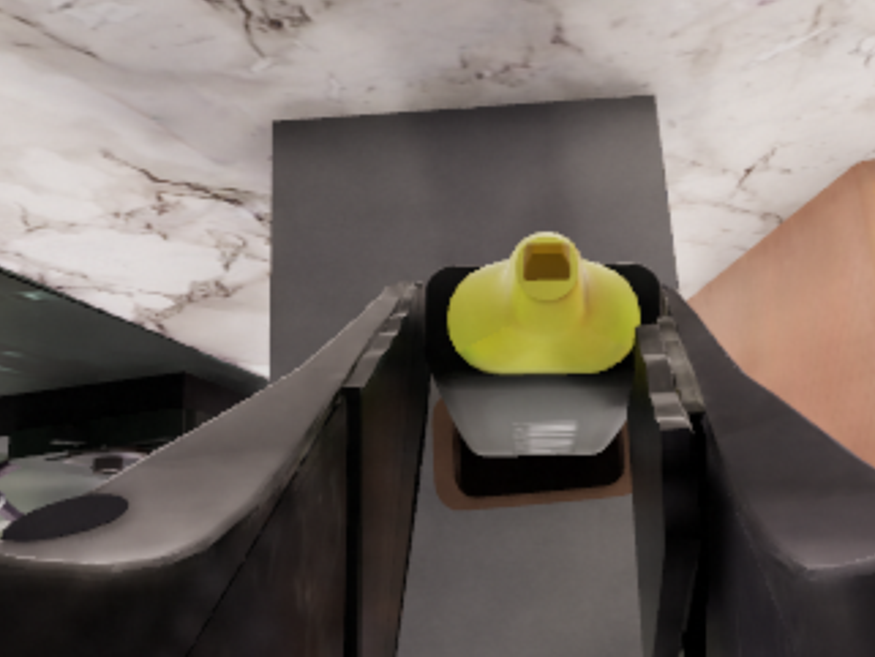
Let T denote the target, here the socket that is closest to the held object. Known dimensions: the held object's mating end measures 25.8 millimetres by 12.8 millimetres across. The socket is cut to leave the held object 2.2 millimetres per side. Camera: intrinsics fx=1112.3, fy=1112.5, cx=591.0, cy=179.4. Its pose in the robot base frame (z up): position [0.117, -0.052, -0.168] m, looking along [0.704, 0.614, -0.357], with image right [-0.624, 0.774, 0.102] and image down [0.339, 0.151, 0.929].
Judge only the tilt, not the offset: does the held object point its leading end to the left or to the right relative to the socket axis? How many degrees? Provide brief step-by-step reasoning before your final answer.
Leading end at [538, 421]
50 mm back along its center line: [541, 361]
If it were straight, that would be at [532, 363]
The difference has a component of 8.9 px to the right
At about 7.38 px/mm, that's 8.9 / 7.38 = 1.2 mm
Its rear end leans asin(1.2 / 50) = 1° that way, so its leading end points to the left
Final answer: Left, 1 degree
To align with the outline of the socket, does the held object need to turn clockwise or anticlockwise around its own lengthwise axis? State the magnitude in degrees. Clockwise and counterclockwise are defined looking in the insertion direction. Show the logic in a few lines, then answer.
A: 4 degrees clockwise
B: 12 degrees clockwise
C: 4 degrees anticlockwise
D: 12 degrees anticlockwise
Across its leading end, its midline runs from [469, 423] to [606, 420]
Matched to the socket, that would run from [469, 427] to [606, 416]
So it's rolled about 4° clockwise
Final answer: C
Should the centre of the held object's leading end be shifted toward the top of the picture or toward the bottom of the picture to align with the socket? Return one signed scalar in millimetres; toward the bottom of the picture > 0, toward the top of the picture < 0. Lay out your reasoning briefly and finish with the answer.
Leading end at [538, 421], socket at [538, 442]
Gap along the axis ≈ 1.6 mm
Pushed straight in, it lands at [538, 423]
Its miss has a component of 19.2 px toward the top of the picture
Scale that way ≈ 5.69 px/mm
Offset = 19.2 / 5.69 = 3.4 mm
Final answer: +3.4
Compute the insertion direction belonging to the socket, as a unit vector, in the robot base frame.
[0.80, 0.60, 0.00]
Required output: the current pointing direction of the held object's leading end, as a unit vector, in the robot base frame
[0.81, 0.58, 0.00]
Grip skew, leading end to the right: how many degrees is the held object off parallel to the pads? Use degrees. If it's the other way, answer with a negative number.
-4
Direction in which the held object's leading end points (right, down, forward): [-0.05, 0.37, 0.93]
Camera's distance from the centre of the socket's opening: 20.3 cm
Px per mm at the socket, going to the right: 5.6
